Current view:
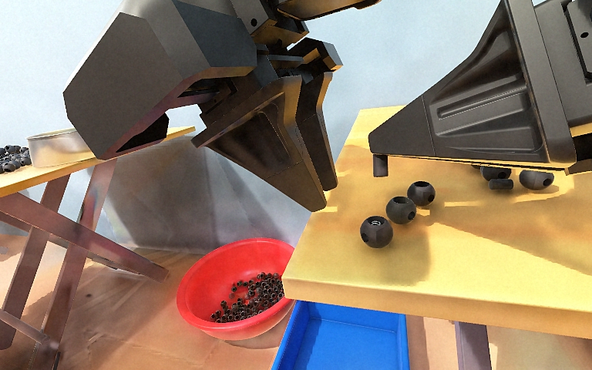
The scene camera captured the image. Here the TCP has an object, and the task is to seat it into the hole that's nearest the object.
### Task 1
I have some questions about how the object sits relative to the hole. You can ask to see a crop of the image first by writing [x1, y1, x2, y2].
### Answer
[320, 140, 430, 250]
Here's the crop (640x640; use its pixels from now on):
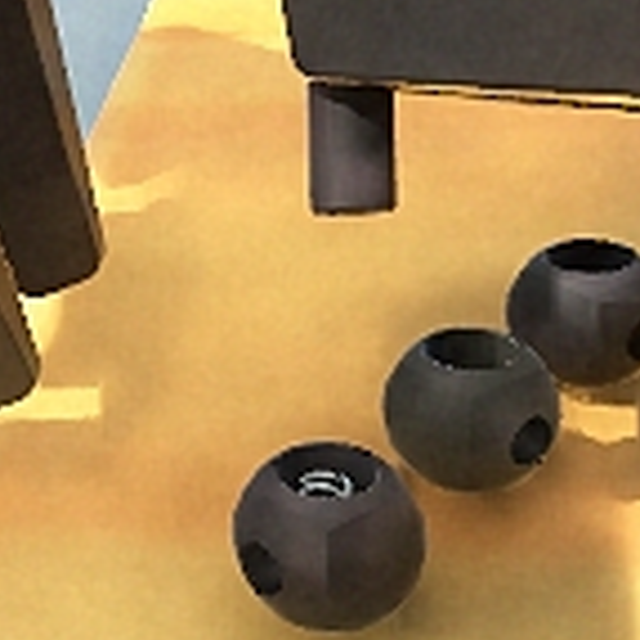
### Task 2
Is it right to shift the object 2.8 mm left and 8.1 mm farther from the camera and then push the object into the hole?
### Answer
No. That move goes the wrong way. Tilt the object's upper end 25 degrees closer to the camera, pivoting on its bottom. Shift the object 2.8 mm left and 8.1 mm closer to the camera. Then slide it straight in.
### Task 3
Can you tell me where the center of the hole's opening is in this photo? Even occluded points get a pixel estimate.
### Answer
(326,469)
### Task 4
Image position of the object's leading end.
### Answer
(353,213)
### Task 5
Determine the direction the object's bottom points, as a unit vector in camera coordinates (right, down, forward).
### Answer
[0.02, 1.00, -0.03]
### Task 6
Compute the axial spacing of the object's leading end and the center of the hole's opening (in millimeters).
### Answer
22.5 mm
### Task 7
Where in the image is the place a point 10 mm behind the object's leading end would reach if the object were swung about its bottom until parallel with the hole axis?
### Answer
(352,110)
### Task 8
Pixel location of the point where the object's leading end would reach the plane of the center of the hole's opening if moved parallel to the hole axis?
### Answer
(356,426)
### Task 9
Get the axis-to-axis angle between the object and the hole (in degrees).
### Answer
25 degrees
